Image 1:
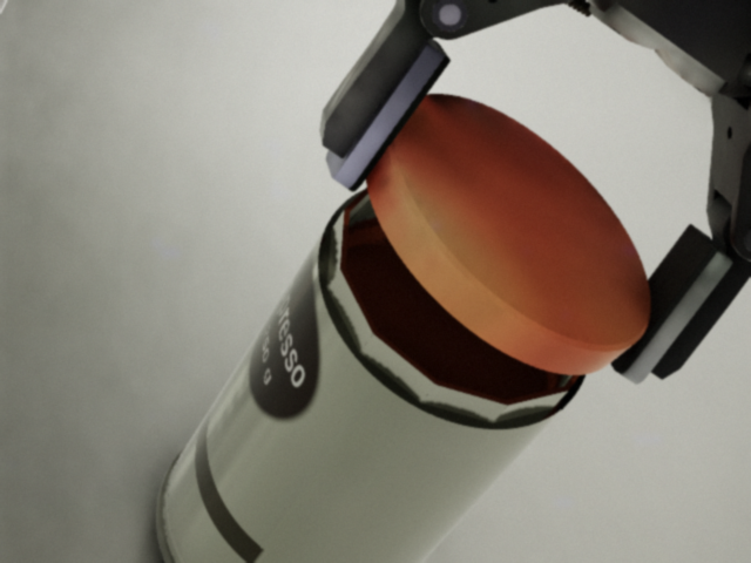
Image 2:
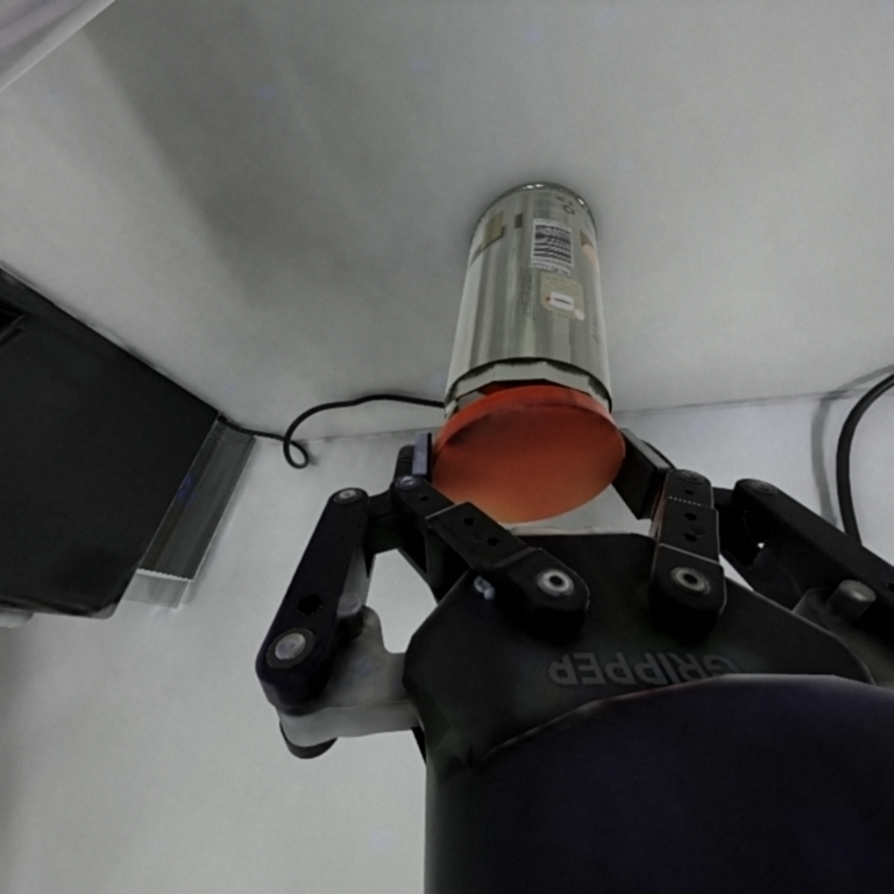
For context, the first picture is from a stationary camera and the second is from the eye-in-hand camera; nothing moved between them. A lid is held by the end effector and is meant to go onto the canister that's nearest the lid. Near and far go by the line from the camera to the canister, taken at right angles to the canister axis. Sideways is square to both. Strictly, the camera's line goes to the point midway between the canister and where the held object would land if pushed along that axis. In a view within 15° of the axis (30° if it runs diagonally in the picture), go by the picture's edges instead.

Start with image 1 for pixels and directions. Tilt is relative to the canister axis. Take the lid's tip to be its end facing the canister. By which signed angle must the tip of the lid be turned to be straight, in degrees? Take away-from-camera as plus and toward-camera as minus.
+14.7°
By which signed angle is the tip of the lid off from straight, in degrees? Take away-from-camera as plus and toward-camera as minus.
-14.7°
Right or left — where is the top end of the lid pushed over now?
It is pushed over to the right.
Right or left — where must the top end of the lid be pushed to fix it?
It must be pushed to the left.
